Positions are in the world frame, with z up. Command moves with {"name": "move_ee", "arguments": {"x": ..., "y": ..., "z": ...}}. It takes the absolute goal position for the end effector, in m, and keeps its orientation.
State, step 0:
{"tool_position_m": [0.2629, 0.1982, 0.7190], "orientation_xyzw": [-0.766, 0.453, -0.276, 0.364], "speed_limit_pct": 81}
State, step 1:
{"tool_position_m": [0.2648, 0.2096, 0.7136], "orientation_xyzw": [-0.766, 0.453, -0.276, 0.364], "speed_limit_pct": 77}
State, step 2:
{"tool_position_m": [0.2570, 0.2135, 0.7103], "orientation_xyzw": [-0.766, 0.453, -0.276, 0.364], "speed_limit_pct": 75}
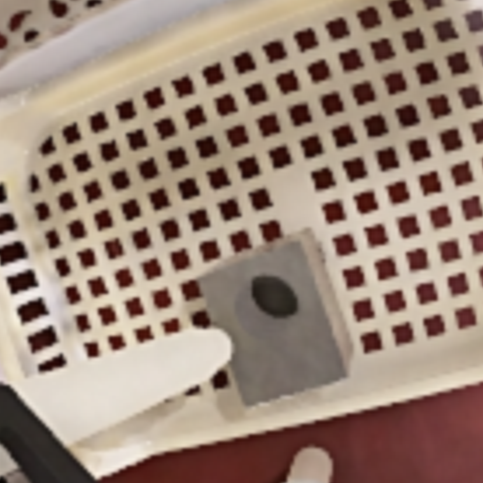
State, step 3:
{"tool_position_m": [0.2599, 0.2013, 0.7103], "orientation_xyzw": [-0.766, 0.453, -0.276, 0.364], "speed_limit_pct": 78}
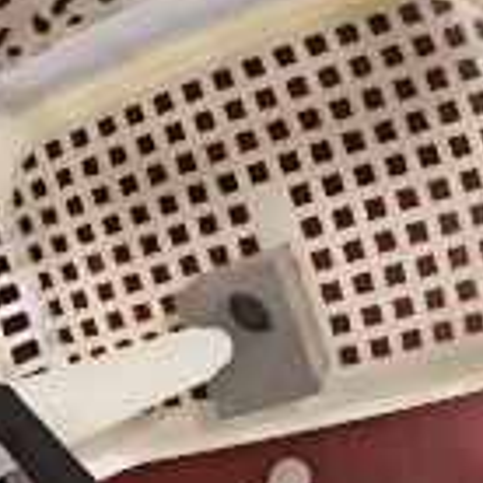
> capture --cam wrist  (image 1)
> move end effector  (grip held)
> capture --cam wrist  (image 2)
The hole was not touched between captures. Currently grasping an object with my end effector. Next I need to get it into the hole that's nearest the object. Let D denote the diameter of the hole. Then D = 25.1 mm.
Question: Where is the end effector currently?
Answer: [0.2599, 0.2013, 0.7103]

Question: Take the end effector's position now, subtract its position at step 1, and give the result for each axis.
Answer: [-0.0049, -0.0083, -0.0033]
